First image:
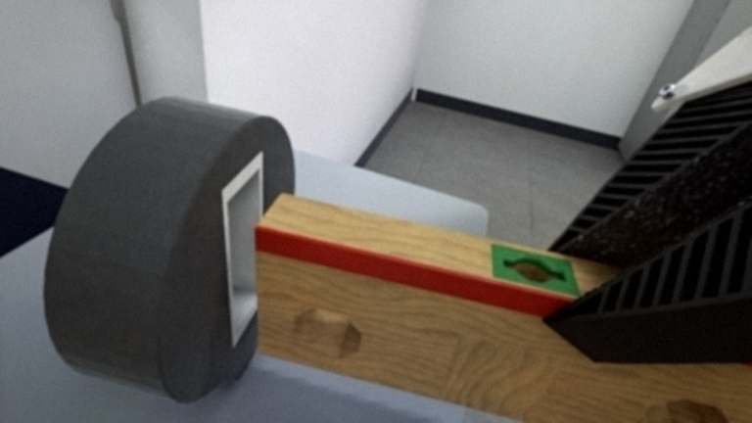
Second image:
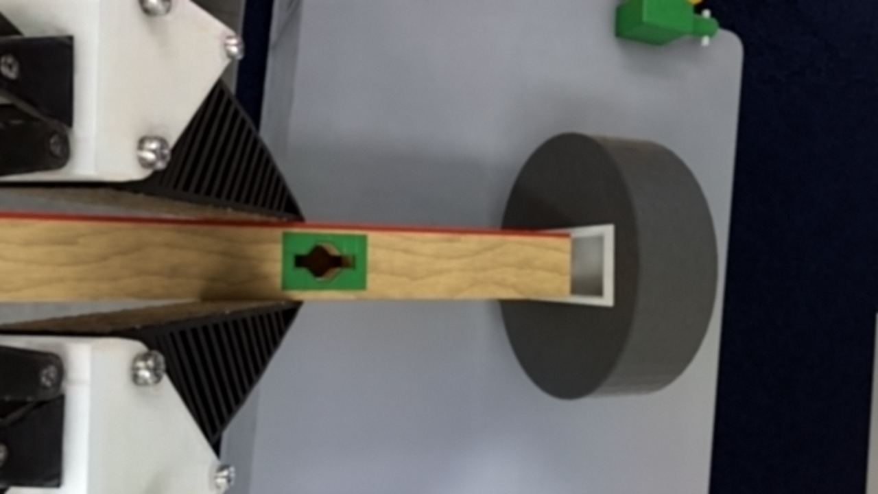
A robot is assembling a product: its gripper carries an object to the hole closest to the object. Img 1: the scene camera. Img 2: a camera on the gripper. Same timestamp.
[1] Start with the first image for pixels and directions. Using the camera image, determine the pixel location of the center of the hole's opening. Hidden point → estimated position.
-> (246, 255)
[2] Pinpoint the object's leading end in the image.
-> (269, 277)
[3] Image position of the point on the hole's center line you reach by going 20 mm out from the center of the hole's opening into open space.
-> (292, 267)
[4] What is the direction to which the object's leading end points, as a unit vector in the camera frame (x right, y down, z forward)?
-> [-0.97, -0.21, 0.09]
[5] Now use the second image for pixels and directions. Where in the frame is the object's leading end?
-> (526, 264)
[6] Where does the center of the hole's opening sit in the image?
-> (556, 265)
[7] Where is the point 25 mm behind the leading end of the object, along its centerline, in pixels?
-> (475, 263)
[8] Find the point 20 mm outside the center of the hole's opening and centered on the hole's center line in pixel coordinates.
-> (515, 264)
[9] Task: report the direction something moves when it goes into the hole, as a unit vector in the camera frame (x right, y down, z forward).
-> [0.93, 0.03, 0.38]
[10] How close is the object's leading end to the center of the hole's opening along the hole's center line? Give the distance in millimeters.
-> 10.0 mm
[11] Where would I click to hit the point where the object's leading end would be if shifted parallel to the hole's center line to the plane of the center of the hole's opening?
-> (545, 264)
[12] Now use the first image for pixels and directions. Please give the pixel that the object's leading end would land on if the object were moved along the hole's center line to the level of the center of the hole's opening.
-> (247, 271)
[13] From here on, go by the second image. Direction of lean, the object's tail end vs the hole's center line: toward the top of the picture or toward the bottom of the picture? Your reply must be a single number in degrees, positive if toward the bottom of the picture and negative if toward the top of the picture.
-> 0
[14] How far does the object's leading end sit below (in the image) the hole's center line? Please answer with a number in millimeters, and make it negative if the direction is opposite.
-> -0.1
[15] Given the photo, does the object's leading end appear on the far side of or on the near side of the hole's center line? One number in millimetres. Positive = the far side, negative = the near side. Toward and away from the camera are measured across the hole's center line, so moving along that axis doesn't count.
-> 8.8
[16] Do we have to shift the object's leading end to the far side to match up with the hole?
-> no
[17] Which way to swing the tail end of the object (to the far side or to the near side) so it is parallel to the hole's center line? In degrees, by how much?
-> 1° to the far side
